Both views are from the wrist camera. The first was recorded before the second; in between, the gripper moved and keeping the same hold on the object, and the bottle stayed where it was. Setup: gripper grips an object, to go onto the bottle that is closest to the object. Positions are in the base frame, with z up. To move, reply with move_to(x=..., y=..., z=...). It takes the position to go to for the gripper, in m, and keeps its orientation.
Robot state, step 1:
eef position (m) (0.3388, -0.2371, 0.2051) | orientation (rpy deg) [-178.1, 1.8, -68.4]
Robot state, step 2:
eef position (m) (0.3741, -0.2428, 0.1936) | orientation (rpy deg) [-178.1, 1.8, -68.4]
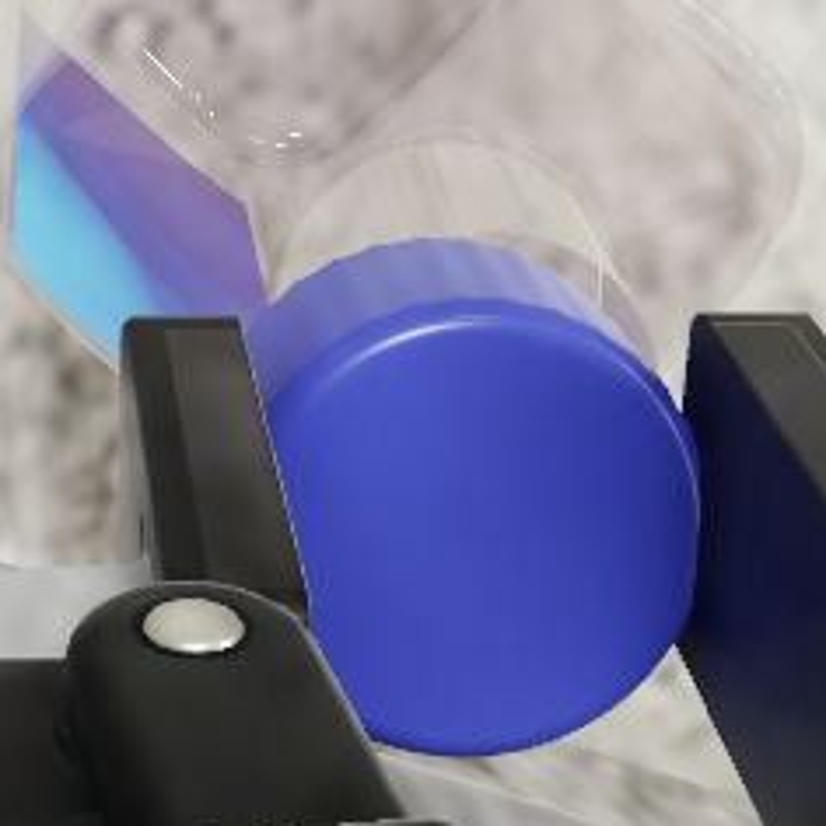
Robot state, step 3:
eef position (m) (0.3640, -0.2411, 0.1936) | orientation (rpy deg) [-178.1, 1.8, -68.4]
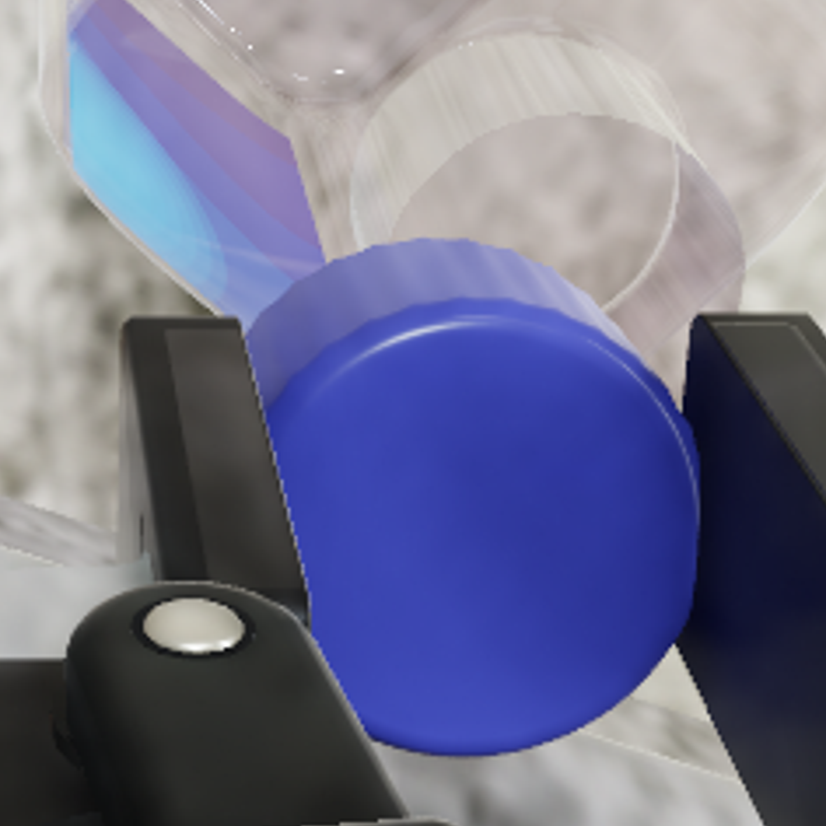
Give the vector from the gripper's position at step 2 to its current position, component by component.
(-0.0101, 0.0017, 0.0000)
